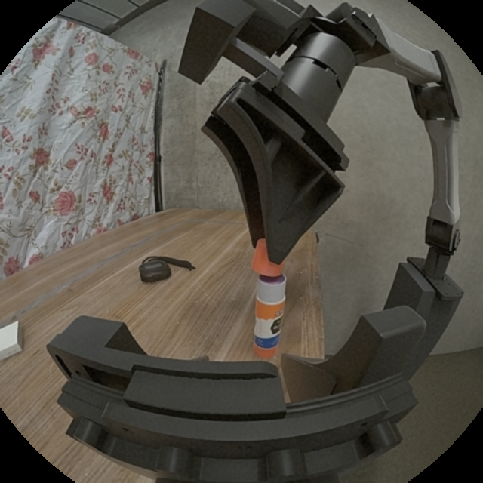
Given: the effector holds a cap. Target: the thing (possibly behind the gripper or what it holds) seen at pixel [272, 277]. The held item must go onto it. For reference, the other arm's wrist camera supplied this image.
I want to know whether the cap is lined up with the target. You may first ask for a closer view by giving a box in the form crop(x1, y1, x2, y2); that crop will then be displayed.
crop(230, 220, 330, 320)
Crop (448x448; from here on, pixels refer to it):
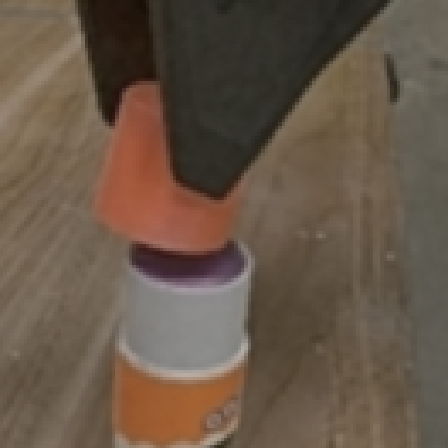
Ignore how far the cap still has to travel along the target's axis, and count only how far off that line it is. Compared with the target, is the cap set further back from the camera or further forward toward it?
Further back
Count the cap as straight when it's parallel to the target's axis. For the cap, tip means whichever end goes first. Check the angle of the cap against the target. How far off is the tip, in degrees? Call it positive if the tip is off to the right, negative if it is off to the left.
-11°
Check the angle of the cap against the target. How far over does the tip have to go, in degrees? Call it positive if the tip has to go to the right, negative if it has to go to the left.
+11°
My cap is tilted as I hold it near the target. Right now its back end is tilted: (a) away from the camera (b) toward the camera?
a
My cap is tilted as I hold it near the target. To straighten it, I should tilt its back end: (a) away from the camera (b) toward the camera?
b
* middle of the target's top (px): [189, 256]
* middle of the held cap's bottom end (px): [161, 221]
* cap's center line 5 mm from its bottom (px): [167, 198]
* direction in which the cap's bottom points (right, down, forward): [-0.21, 0.94, 0.26]
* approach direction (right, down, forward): [0.00, 0.94, 0.34]
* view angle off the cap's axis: 69 degrees
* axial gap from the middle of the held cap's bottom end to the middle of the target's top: 4.7 mm
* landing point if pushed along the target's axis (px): [160, 242]
